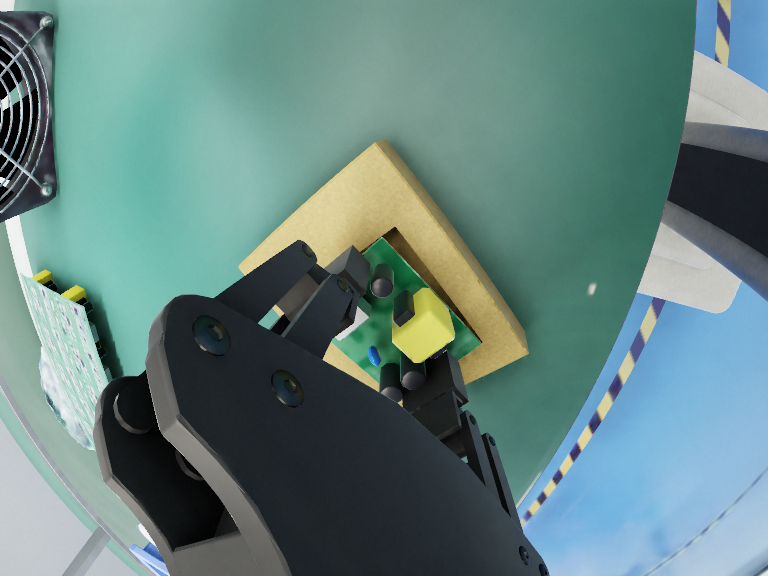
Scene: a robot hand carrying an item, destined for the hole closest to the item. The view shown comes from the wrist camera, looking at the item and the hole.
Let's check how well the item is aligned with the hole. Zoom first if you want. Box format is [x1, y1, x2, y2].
[300, 150, 600, 450]
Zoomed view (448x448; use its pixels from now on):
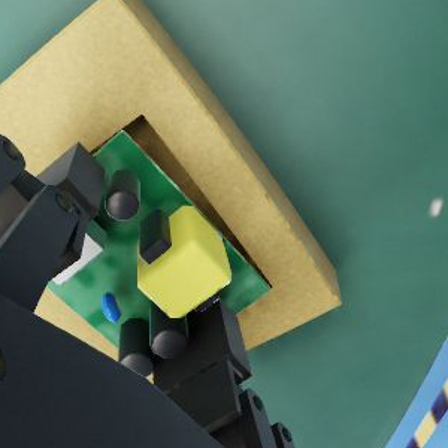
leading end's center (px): [137, 265]
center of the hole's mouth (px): [145, 245]
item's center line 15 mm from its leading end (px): [136, 304]
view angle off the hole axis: 32 degrees
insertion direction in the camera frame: [0.22, -0.43, 0.88]
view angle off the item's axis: 30 degrees
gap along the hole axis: 0.75 cm
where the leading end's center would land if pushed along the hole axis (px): [144, 247]
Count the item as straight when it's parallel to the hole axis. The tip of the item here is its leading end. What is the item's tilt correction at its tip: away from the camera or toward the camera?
The tip needs 5° toward the camera.
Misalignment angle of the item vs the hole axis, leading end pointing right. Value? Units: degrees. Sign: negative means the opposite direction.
-10
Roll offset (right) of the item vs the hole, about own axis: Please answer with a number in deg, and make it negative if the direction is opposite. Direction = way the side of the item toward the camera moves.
-4
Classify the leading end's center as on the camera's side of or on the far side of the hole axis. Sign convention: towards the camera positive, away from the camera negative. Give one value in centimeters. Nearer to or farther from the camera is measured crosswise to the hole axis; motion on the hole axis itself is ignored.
-0.05
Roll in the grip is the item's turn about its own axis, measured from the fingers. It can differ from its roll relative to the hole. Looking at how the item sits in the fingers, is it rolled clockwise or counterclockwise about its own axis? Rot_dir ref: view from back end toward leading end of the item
counterclockwise
